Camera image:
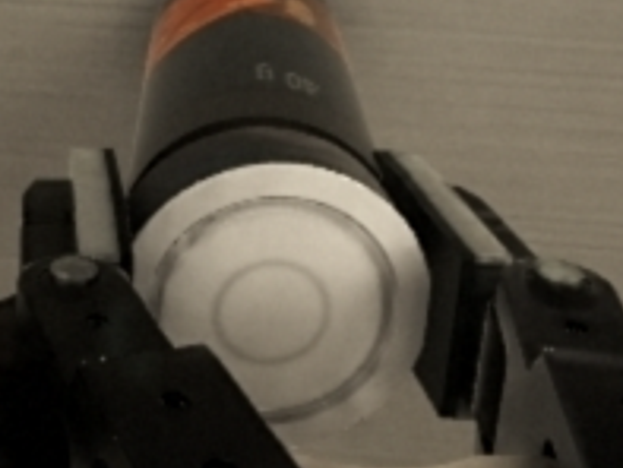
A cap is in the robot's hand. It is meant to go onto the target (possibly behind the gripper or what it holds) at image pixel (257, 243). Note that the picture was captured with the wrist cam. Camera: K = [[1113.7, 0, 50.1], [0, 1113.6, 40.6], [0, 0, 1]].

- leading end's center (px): [253, 265]
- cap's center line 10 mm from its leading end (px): [267, 302]
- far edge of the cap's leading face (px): [262, 393]
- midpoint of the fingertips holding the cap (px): [231, 201]
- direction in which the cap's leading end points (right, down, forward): [-0.01, -0.28, 0.96]

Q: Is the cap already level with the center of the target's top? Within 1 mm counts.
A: no
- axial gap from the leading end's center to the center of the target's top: 9.8 mm
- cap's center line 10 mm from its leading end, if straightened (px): [255, 306]
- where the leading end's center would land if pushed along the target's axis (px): [251, 230]

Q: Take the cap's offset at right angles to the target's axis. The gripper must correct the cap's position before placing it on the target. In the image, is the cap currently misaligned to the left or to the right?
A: To the left

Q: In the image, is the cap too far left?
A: Yes

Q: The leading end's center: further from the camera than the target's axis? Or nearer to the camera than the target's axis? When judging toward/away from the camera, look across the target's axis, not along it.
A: nearer

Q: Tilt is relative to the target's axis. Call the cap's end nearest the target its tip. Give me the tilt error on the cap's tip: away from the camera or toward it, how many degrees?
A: Away from the camera, 3°
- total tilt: 9°
